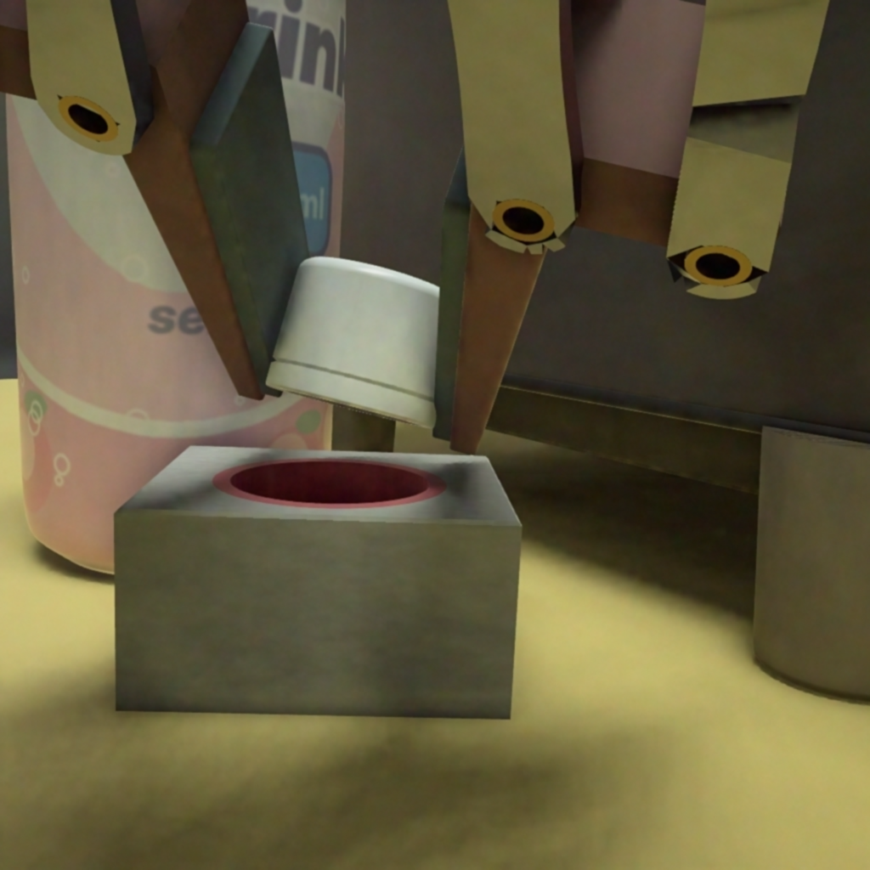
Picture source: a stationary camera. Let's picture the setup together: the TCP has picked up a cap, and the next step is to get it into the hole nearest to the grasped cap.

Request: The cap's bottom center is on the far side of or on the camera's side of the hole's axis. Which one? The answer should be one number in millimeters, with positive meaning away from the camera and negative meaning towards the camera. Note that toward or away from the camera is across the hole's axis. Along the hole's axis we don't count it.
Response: -0.6

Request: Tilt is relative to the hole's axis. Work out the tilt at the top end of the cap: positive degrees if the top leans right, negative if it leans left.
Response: +13°

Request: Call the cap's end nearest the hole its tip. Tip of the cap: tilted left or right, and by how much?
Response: Left by 13°

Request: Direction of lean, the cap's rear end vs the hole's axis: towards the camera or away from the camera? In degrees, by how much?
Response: away, 9°

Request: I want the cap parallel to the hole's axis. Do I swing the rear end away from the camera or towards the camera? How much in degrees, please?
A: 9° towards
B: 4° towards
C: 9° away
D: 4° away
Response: A
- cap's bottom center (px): x=350, y=407
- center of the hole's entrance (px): x=330, y=480
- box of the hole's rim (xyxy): [229, 461, 429, 504]
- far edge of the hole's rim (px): x=332, y=461
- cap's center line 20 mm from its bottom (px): x=382, y=281
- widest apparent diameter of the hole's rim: 200 px
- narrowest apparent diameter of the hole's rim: 42 px
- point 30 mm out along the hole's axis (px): x=336, y=285
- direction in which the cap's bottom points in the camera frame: [-0.25, 0.97, -0.02]
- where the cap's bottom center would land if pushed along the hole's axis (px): x=347, y=481
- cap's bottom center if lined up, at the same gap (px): x=332, y=406
